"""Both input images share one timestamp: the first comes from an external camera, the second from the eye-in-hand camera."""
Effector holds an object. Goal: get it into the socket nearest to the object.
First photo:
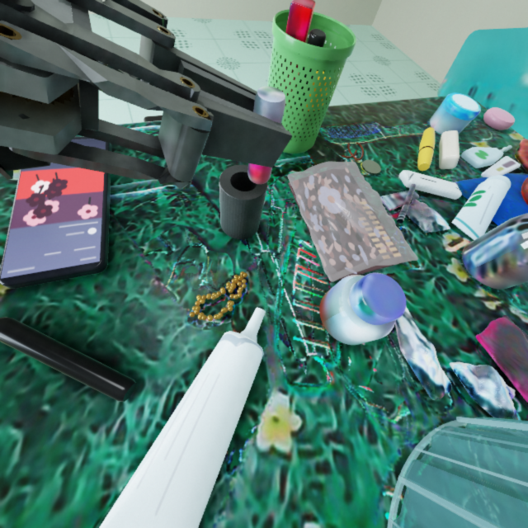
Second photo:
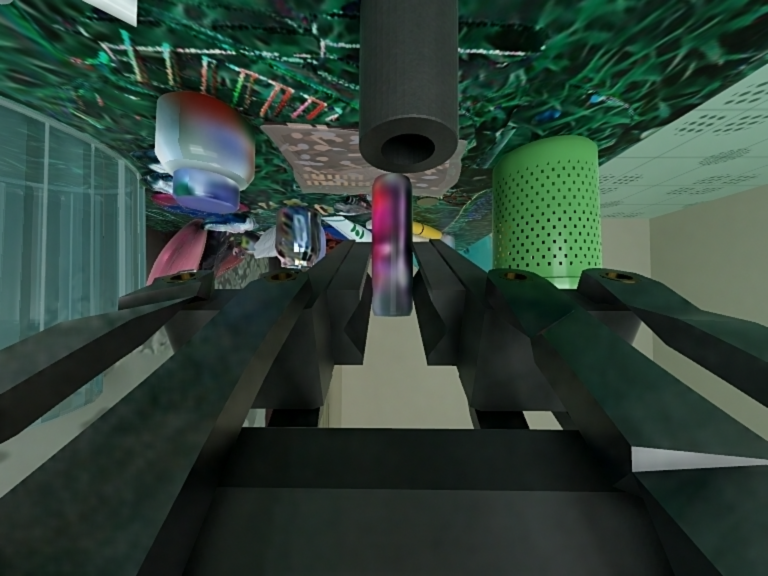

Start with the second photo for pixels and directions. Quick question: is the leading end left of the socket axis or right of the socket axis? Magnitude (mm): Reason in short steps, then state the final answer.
Leading end at (392, 181), socket at (407, 150)
Gap along the axis ≈ 8.3 mm
Pushed straight in, it lands at (392, 163)
Its miss has a component of 15.4 px left
Scale that way ≈ 2.36 px/mm
Offset = 15.4 / 2.36 = 6.5 mm
So: left, 6.5 mm
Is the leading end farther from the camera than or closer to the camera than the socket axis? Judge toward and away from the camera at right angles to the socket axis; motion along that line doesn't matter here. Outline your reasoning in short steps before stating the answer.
The second photo: leading end at (392, 181), socket at (407, 150)
The first photo: leading end at (258, 176), socket at (243, 181)
Let g be the gap along the axis, d the offset away from the second photo's camera, and s the offset to the right in the second photo
s ≈ -6.6 mm
In the second photo it looks 11.8 mm out along the axis: 0.86 g + 0.5 d + 0.02 s = 11.8
In the first photo it looks 11.4 mm across the axis (right is positive): 0.9 d - 0.44 s = 11.4
Solving: g = 8.4 mm, d = 9.4 mm
So: farther
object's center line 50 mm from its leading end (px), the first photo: (268, 110)
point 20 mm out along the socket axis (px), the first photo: (245, 160)
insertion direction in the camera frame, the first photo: [-0.15, 0.45, 0.88]
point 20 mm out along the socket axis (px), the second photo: (407, 199)
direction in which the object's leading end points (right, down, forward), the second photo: [0.00, -1.00, 0.04]
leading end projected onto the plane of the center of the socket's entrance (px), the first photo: (257, 184)
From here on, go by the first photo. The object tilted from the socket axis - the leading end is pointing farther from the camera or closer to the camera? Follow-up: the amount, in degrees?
0 deg
